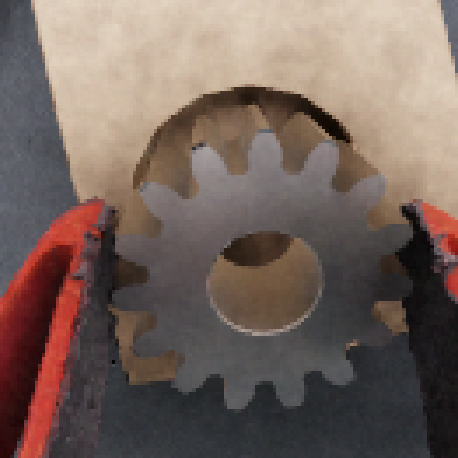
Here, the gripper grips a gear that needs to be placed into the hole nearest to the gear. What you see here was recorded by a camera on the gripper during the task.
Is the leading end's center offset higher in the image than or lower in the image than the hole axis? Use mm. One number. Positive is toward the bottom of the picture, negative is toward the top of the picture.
2
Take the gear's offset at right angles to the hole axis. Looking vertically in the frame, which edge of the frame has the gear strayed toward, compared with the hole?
The bottom edge
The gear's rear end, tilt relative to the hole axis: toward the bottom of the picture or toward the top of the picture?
down
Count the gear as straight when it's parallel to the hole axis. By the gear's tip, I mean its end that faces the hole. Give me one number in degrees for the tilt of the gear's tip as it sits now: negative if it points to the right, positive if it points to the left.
+6°
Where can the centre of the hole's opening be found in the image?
[251, 208]
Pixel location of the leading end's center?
[252, 226]
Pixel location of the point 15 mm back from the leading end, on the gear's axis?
[259, 257]
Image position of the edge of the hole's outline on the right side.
[373, 208]
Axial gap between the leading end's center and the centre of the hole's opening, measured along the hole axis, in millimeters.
Unclear from nearly end-on: probably 1 to 14 mm. A look from the side would help.
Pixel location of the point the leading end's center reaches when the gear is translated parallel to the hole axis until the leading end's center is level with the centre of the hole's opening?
[253, 220]
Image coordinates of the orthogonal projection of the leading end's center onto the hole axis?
[250, 213]
